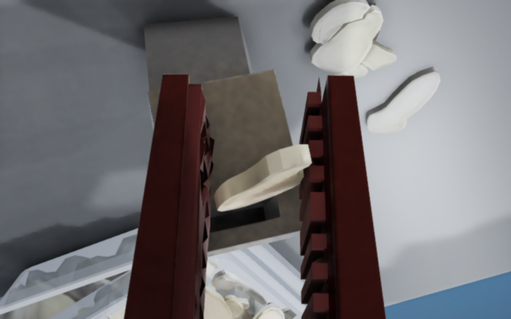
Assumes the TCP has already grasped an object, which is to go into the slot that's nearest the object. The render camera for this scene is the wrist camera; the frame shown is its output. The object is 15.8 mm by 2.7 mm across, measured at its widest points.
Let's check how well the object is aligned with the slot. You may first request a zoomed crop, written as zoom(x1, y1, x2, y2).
zoom(170, 130, 310, 270)
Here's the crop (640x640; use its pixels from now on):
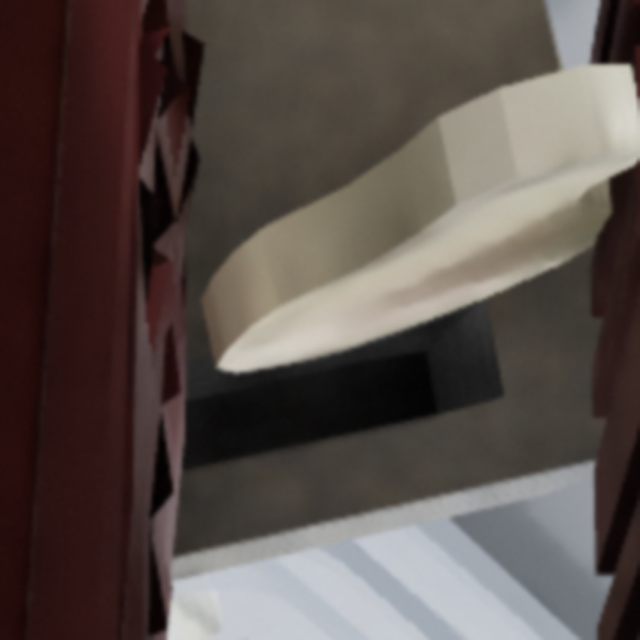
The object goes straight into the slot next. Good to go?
Not yet. Turn the object 6° clockwise, as seen from its rear end. Then guide it straight in.
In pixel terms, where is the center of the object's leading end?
(380, 305)
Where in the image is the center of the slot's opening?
(321, 384)
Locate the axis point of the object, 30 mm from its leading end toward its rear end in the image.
(499, 157)
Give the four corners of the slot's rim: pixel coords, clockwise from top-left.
(129, 371), (485, 293), (510, 398), (152, 478)
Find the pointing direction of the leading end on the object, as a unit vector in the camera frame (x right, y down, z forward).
[-0.12, 0.21, 0.97]
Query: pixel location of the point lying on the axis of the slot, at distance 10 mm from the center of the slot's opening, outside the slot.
(344, 359)
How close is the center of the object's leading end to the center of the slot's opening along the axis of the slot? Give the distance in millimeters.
Can't tell exactly from nearly end-on: about 19 to 33 mm. A side view would settle it.
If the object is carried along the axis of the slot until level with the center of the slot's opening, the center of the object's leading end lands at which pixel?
(315, 378)
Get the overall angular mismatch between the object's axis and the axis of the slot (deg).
0°
